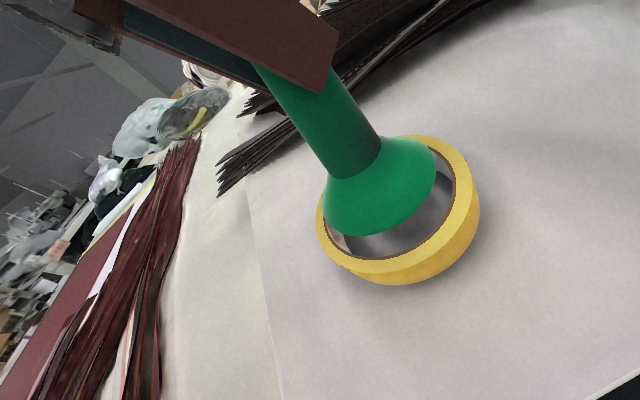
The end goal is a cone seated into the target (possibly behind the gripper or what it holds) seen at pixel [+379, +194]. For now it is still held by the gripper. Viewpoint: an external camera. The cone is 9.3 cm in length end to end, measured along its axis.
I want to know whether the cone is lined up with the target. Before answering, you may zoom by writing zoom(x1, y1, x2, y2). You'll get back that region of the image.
zoom(240, 20, 560, 340)
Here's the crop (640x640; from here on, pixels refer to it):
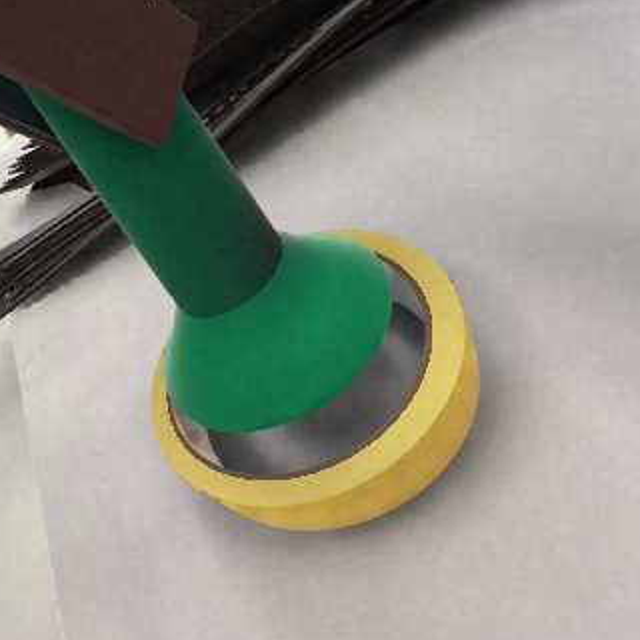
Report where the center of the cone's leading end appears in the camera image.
(265, 327)
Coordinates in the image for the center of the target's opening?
(279, 348)
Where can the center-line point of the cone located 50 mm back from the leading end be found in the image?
(170, 195)
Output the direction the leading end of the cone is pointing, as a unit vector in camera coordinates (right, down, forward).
[0.57, 0.57, 0.59]
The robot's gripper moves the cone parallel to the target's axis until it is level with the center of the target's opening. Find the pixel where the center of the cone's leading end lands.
(274, 338)
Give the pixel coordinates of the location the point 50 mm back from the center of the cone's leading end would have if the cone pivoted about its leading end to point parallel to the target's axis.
(166, 202)
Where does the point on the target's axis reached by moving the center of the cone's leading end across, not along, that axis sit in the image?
(270, 337)
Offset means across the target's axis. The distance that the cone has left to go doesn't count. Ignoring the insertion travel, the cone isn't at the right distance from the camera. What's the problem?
It's too far from the camera.
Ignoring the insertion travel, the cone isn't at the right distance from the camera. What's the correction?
Bring it closer to the camera.
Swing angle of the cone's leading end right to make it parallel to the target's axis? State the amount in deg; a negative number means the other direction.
2
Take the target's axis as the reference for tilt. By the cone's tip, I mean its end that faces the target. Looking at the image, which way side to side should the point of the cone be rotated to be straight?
Right
